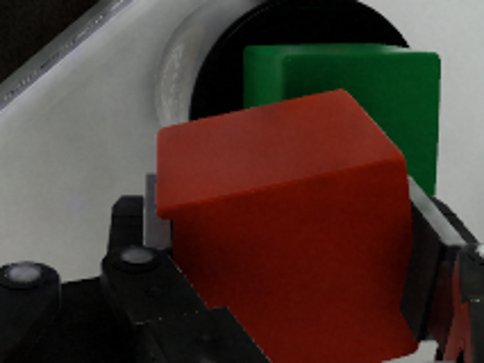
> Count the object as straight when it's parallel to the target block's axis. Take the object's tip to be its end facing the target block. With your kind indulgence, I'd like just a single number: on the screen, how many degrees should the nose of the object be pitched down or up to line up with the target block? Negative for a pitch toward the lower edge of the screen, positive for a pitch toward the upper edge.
-9°
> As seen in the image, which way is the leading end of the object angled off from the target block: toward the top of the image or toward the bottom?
top
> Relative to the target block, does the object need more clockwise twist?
Yes.
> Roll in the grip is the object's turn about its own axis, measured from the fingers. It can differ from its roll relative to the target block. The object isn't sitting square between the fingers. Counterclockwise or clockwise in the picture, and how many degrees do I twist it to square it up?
Clockwise, 14°
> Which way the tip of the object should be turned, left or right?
It should be turned to the left.
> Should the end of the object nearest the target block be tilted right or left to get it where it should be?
left
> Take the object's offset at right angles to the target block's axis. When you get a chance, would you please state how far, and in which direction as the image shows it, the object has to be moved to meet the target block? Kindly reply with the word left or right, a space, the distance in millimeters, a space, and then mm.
right 31.9 mm
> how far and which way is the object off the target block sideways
31.9 mm left
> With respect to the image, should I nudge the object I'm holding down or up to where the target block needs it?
up
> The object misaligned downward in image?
Yes
